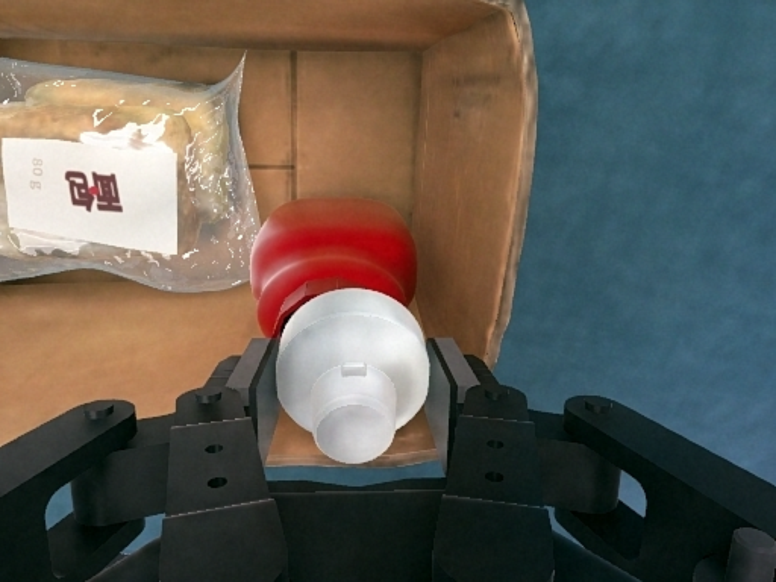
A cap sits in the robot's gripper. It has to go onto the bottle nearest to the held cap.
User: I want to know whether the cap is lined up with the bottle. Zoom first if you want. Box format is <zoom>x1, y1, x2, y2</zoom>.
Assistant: <zoom>160, 220, 430, 490</zoom>
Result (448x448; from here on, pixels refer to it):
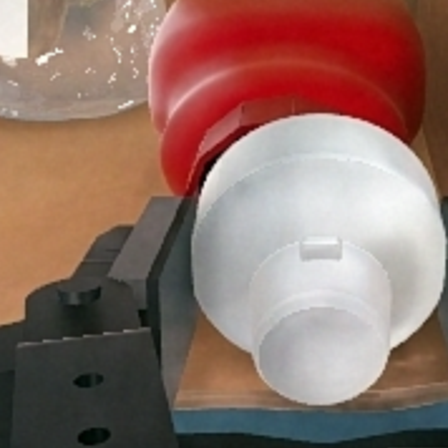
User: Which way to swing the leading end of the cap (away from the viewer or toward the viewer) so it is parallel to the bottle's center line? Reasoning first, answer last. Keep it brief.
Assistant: Leading end at [319, 219]
30 mm back along its center line: [321, 332]
If it were straight, that would be at [322, 311]
The difference has a component of 21.8 px away from the viewer
At about 6.04 px/mm, that's 21.8 / 6.04 = 3.6 mm
Its back end leans asin(3.6 / 30) = 7° that way, so its leading end points toward the viewer
Answer: away
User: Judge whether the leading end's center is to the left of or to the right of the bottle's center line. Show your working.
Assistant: Leading end at [319, 219], bottle at [283, 212]
Gap along the axis ≈ 4.1 mm
Pushed straight on, it lands at [318, 209]
Its miss has a component of 35.0 px to the right
Scale that way ≈ 5.66 px/mm
Offset = 35.0 / 5.66 = 6.2 mm
Answer: right
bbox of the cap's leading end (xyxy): [198, 112, 437, 315]
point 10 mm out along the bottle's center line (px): [282, 238]
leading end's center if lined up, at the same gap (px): [283, 223]
